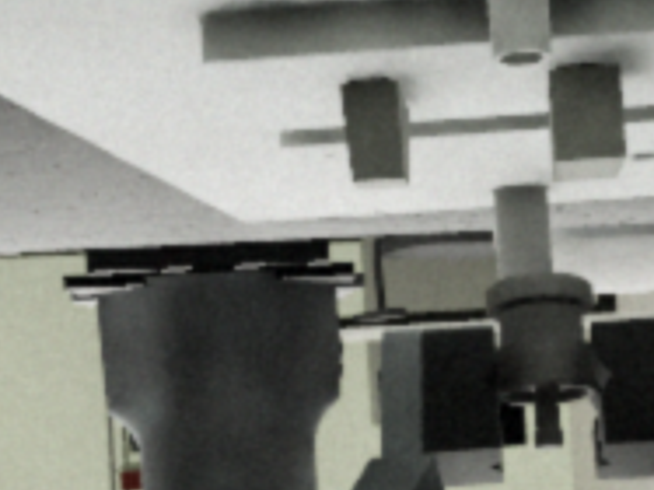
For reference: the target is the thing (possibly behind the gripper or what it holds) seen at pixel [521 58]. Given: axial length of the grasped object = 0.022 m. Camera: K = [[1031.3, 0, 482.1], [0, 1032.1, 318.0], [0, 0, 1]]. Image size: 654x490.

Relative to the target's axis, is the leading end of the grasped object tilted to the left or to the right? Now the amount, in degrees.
0 degrees
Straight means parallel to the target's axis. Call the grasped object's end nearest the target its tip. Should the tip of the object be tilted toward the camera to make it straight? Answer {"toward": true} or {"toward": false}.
{"toward": true}
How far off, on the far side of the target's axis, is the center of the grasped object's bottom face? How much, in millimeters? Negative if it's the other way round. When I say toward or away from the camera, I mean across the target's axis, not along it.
-0.2
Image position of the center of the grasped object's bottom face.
(538, 288)
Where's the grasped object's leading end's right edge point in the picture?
(592, 285)
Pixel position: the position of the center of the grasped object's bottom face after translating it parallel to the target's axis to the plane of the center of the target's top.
(523, 58)
